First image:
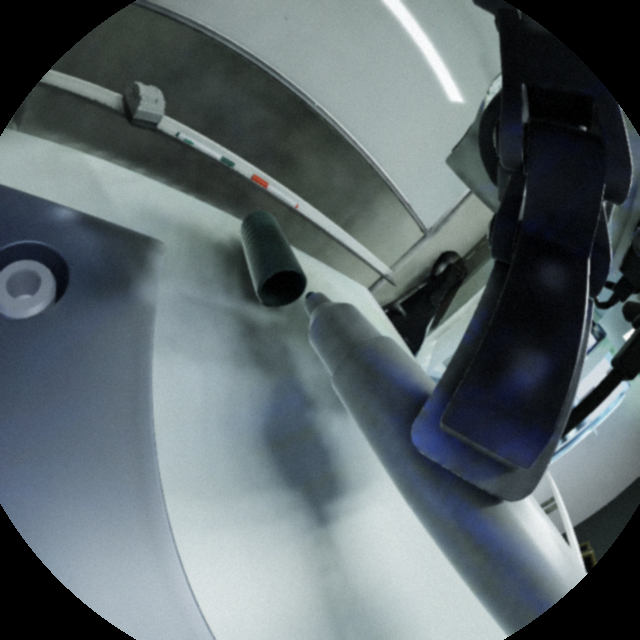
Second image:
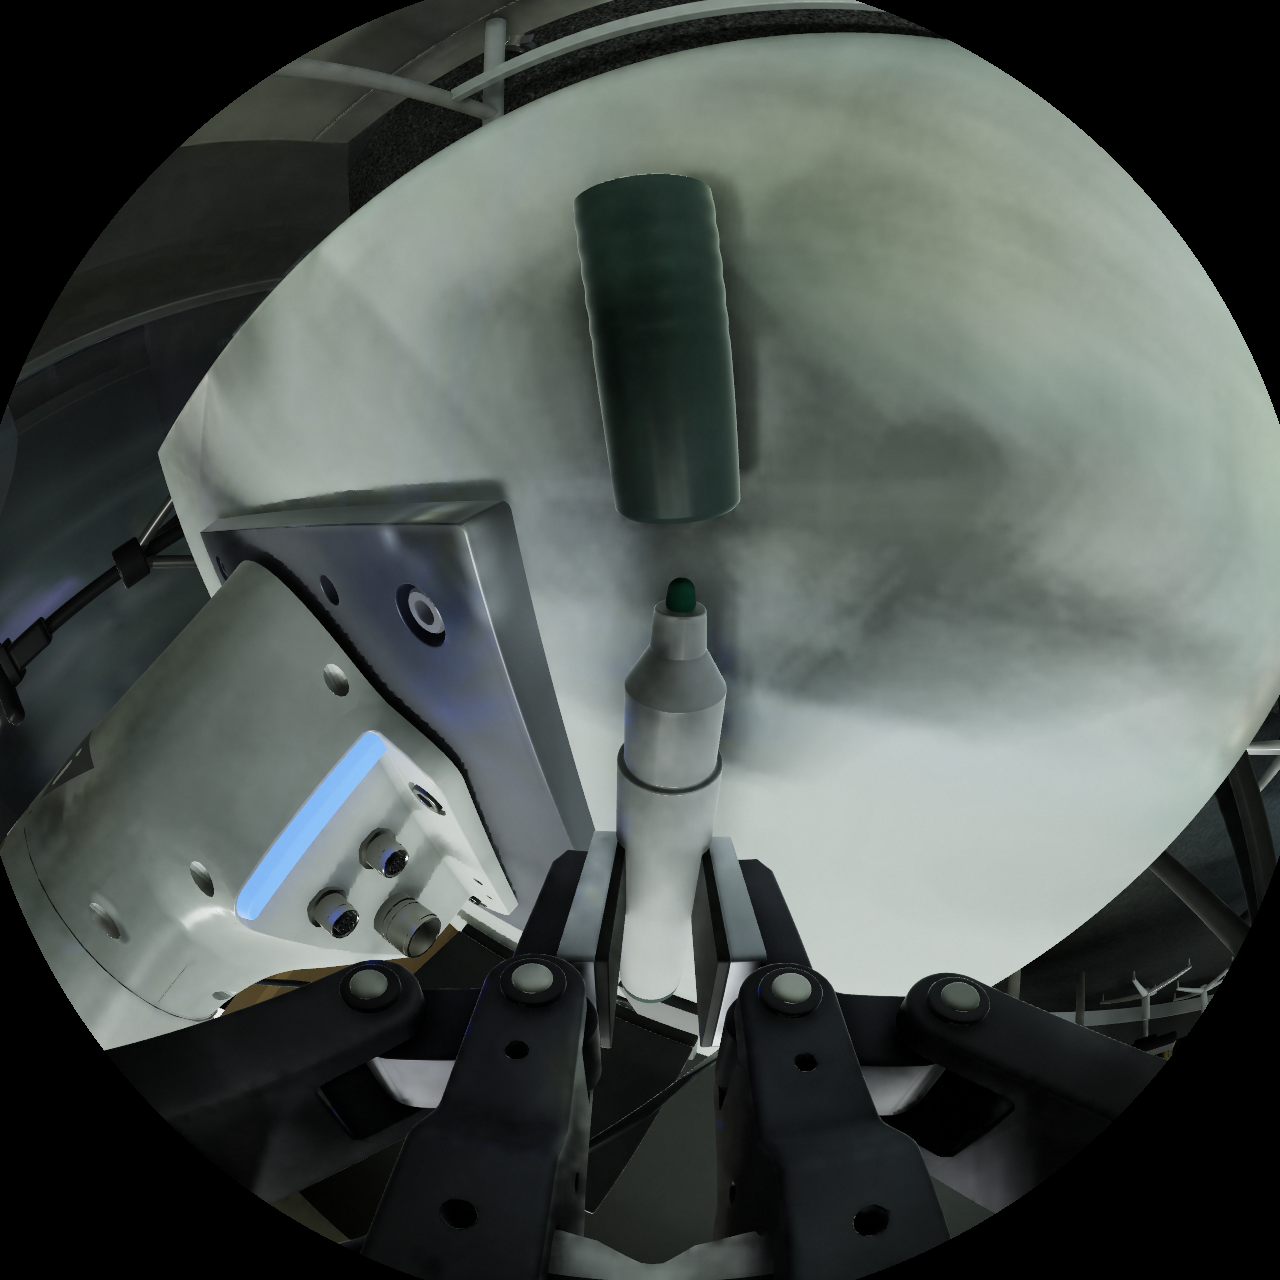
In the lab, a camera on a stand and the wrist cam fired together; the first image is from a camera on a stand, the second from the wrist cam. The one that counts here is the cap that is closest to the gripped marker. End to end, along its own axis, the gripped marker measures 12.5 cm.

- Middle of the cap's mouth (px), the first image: [283, 289]
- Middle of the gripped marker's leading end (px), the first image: [309, 294]
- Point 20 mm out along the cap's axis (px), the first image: [303, 336]
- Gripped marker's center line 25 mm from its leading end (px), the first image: [352, 350]
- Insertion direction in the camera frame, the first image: [-0.36, -0.74, 0.57]
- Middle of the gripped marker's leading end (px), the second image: [682, 578]
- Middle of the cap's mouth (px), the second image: [677, 503]
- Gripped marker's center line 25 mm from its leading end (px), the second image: [671, 732]
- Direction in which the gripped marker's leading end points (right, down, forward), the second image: [0.02, -0.90, -0.44]
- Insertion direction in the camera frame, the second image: [-0.12, -0.82, -0.56]
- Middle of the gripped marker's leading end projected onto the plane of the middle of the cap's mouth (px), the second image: [677, 520]
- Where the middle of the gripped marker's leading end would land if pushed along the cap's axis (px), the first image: [300, 277]

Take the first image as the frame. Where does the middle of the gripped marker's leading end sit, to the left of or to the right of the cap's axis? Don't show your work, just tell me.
Right

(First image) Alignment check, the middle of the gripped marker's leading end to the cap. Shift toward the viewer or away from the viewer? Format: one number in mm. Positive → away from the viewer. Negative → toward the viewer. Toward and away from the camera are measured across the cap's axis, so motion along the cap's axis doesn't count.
1.5

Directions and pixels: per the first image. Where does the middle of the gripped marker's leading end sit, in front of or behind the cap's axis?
In front

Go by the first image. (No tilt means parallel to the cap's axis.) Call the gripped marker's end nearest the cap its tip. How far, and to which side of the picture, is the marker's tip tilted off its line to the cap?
7° to the left

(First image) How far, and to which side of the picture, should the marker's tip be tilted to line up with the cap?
7° to the right

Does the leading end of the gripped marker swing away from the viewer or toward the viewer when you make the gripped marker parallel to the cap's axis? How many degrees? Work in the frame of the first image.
9° toward

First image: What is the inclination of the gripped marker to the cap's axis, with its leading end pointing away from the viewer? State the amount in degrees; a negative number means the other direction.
9

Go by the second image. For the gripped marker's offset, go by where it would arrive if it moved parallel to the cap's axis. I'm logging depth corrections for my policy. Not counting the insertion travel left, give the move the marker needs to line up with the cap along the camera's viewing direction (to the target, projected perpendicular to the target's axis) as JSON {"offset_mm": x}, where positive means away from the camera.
{"offset_mm": 6.8}
